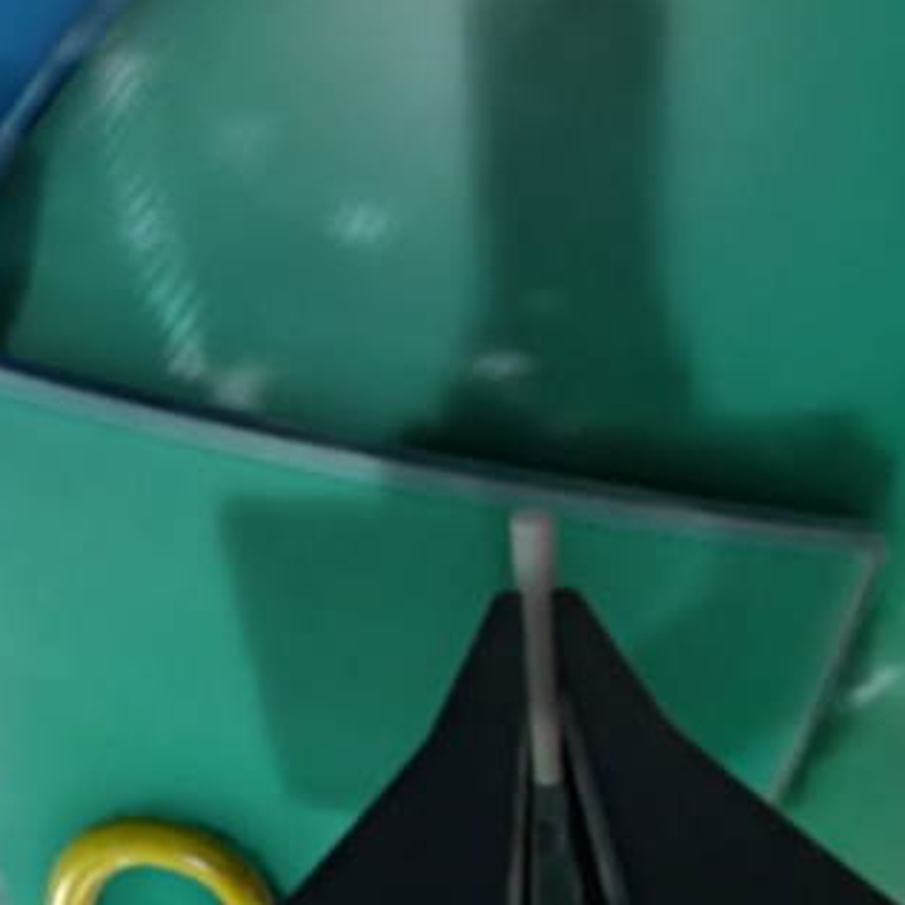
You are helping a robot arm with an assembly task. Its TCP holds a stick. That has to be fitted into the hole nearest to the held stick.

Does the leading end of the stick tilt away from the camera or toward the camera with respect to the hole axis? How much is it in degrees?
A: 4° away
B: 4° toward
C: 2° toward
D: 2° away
B
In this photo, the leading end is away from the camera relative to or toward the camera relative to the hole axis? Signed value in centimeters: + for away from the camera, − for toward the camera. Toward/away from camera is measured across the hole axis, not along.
0.25
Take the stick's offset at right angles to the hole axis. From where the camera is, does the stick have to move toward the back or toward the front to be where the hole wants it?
front
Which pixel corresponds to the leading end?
(546, 773)
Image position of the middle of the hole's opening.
(532, 838)
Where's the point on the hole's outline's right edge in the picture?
(561, 837)
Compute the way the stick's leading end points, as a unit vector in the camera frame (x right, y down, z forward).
[0.03, 0.98, 0.19]
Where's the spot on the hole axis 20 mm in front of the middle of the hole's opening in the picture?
(528, 733)
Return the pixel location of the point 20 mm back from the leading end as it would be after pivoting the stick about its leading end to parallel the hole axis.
(543, 655)
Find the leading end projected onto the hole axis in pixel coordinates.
(530, 787)
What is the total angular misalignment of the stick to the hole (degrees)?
4°
